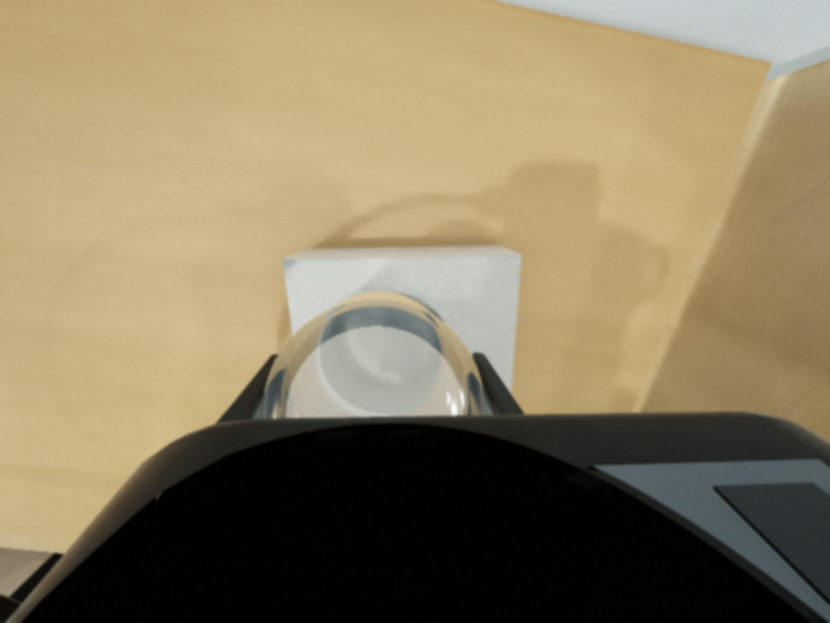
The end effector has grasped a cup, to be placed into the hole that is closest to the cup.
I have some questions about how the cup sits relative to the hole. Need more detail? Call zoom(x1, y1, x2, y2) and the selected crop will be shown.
zoom(170, 220, 560, 610)
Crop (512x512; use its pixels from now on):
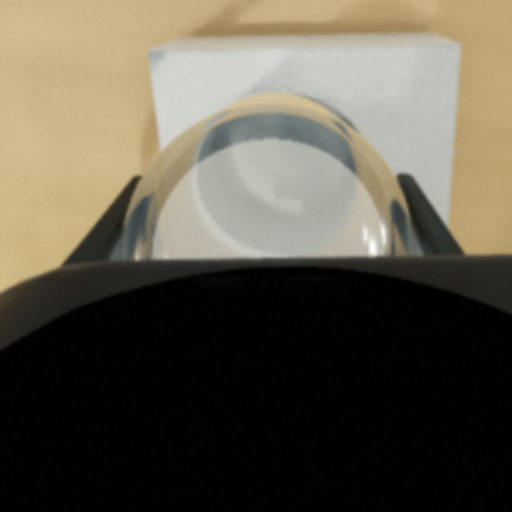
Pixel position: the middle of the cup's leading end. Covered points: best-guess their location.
(275, 179)
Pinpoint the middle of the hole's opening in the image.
(284, 178)
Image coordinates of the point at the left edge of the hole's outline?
(196, 164)
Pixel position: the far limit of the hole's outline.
(271, 253)
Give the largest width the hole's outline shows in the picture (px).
175
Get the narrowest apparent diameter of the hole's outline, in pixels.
160
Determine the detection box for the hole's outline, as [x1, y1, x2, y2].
[196, 92, 371, 254]
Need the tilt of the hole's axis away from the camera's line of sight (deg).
24
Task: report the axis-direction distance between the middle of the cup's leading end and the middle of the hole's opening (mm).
9.4
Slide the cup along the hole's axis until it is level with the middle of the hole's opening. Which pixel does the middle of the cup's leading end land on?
(277, 170)
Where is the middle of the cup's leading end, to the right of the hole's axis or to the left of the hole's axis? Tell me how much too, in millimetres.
3.8 mm left
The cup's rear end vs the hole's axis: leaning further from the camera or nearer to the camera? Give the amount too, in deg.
14 degrees nearer
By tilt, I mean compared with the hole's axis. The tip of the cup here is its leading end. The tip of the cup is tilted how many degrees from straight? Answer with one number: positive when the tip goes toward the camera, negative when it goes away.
-14°
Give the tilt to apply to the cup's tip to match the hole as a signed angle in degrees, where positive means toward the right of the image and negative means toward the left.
+2°
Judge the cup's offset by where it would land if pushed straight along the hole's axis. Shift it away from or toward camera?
Away
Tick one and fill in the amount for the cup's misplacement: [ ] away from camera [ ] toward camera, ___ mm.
Toward camera, 2.9 mm
